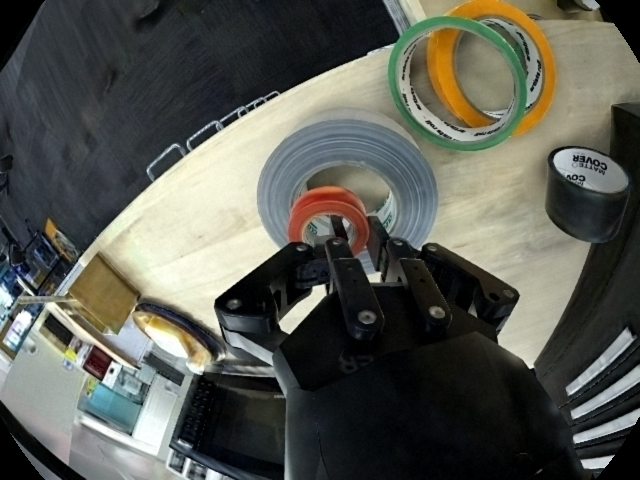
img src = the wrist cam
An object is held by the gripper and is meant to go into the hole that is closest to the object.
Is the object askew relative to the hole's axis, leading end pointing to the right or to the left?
Left
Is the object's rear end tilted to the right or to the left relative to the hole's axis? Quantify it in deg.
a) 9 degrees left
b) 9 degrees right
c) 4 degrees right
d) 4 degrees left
b
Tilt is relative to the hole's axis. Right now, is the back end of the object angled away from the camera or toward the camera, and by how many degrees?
Toward the camera, 3 degrees
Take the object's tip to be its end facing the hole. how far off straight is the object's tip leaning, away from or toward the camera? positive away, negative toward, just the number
+3°
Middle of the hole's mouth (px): (345, 212)
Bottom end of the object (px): (328, 219)
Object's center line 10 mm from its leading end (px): (328, 227)
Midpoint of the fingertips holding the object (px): (354, 228)
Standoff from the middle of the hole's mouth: 10.6 mm
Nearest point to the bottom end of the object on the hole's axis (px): (344, 220)
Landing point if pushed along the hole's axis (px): (329, 211)
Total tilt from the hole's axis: 9 degrees
